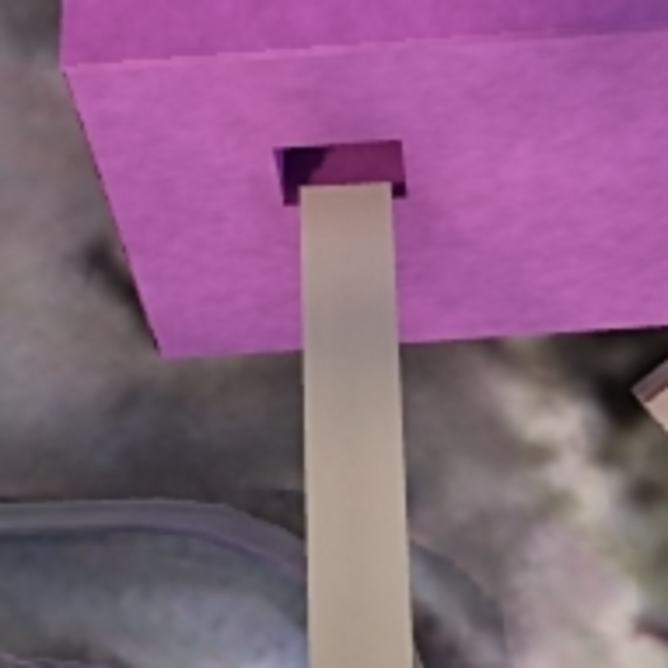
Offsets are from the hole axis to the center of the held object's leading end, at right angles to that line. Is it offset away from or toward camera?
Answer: Away
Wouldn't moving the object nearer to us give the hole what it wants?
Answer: Yes
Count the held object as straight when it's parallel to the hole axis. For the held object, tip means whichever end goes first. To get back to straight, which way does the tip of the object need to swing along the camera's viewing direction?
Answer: Toward the camera
